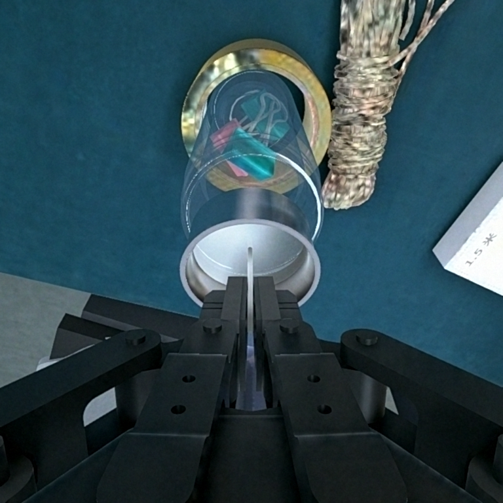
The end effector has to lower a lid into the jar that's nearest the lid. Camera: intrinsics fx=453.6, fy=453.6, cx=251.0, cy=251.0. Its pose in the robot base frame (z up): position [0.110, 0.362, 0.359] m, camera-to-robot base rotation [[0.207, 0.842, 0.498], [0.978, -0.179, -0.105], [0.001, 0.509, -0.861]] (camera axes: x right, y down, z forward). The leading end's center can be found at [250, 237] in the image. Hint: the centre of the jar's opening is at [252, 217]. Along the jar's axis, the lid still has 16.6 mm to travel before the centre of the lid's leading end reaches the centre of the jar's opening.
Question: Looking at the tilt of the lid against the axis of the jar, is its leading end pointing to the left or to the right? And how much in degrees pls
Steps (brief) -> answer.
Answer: Leading end at [250, 237]
30 mm back along its center line: [250, 292]
If it were straight, that would be at [249, 280]
The difference has a component of 0.2 px to the right
At about 2.91 px/mm, that's 0.2 / 2.91 = 0.1 mm
Its back end leans asin(0.1 / 30) = 0° that way
=> 0°

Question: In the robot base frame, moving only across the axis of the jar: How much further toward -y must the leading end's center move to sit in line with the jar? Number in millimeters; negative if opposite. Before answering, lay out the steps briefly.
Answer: Move to the right ≈ 1.0 mm, along [0.21, 0.98, 0.00]
Move further from the camera ≈ -0.5 mm, along [0.98, -0.21, 0.00]
y: 1.0 × 0.98 + -0.5 × -0.21 = 1.1 mm
=> -1.1

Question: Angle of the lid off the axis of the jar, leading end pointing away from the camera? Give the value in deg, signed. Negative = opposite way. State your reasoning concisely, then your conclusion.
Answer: If it were straight, the lid would be seen about 29° from end-on
It's seen about 39° from end-on
Its back end leans 39 - 29 = 10° further from the camera, so its leading end points nearer to the camera
=> -10

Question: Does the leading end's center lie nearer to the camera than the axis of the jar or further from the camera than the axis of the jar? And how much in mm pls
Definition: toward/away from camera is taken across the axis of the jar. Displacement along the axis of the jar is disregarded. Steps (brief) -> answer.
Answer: Leading end at [250, 237], jar at [252, 217]
Gap along the axis ≈ 16.6 mm
Pushed straight in, it lands at [250, 218]
Its miss has a component of 1.0 px further from the camera
Scale that way ≈ 2.1 px/mm
Offset = 1.0 / 2.1 = 0.5 mm
=> 0.5 mm further

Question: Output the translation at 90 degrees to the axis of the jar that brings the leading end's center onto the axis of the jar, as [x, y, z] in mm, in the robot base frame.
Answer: [-0.3, 1.0, 0.0]

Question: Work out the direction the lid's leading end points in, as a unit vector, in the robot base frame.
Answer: [-0.18, 0.04, -0.98]
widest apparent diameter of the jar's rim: 127 px
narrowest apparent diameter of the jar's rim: 114 px
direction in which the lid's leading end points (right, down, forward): [0.00, -0.66, 0.75]
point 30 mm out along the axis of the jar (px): [252, 253]
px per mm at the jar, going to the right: 2.3
